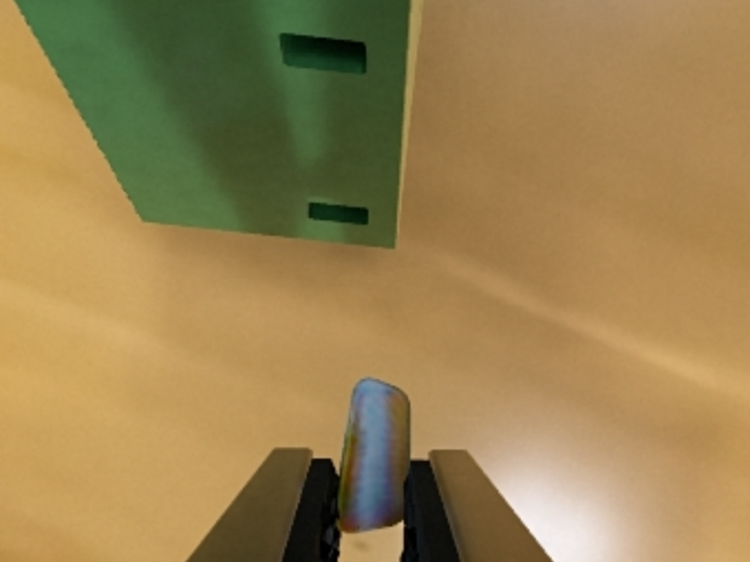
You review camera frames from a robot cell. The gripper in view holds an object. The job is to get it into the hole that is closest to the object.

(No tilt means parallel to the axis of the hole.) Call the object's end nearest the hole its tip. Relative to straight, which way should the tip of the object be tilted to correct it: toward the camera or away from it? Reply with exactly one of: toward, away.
away
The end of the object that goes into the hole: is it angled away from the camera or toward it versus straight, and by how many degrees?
Toward the camera, 7°
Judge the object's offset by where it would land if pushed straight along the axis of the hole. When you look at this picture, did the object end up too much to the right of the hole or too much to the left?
right
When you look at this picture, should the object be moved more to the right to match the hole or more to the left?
left
